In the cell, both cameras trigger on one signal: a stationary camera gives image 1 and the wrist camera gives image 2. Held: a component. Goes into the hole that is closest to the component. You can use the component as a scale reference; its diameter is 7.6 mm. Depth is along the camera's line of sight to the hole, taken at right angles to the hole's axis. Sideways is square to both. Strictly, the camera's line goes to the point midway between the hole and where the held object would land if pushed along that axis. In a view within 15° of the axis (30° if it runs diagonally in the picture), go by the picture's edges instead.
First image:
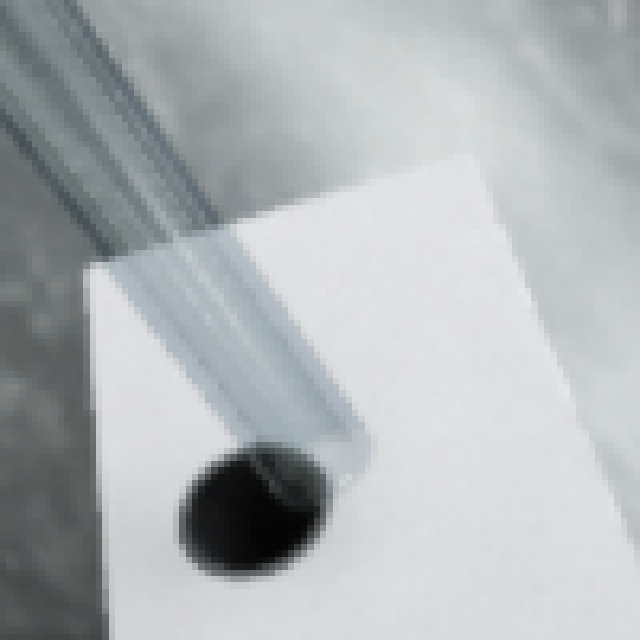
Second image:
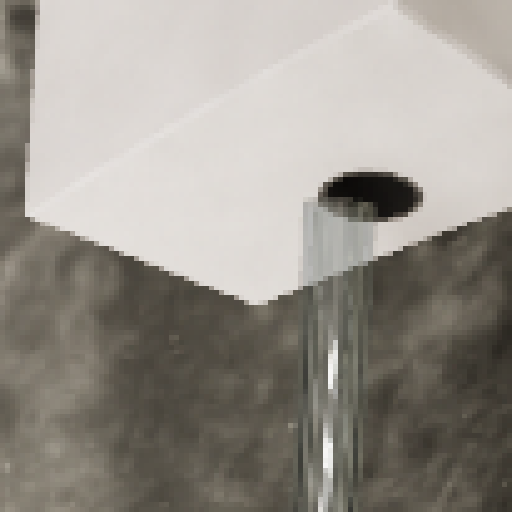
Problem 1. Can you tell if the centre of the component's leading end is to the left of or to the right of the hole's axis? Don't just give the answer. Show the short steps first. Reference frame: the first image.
Leading end at (327, 469), hole at (253, 509)
Gap along the axis ≈ 3.8 mm
Pushed straight in, it lands at (339, 498)
Its miss has a component of 82.5 px to the right
Scale that way ≈ 14.03 px/mm
Offset = 82.5 / 14.03 = 5.9 mm
Answer: Right
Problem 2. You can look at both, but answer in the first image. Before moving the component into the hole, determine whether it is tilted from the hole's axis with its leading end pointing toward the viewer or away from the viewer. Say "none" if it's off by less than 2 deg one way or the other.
Toward
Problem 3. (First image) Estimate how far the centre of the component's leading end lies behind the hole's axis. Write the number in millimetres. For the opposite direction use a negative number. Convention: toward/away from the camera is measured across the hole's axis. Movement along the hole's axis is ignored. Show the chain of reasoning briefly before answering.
The first image: leading end at (327, 469), hole at (253, 509)
The second image: leading end at (339, 202), hole at (370, 196)
Let g be the gap along the axis, d the offset away from the first image's camera, and s the offset to the right in the first image
s ≈ 5.9 mm
In the first image it looks 0.1 mm out along the axis: 0.59 g + 0.81 d - 0.05 s = 0.1
In the second image it looks 0.6 mm out along the axis: 0.86 g + 0.4 d - 0.31 s = 0.6
Solving: g = 3.9 mm, d = -2.4 mm
Answer: -2.4
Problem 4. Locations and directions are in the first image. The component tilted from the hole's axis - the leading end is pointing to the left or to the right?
Right
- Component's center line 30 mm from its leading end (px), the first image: (62, 99)
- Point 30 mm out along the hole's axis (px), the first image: (98, 206)
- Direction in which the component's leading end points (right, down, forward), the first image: [0.50, 0.71, 0.49]
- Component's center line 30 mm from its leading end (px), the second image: (326, 479)
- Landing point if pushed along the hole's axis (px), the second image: (338, 171)
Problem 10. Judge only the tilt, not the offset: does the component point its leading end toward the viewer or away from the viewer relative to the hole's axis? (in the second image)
Toward
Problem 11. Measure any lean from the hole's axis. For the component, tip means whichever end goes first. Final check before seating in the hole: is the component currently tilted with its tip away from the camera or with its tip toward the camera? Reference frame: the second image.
It is tilted with its tip 23° toward the camera.
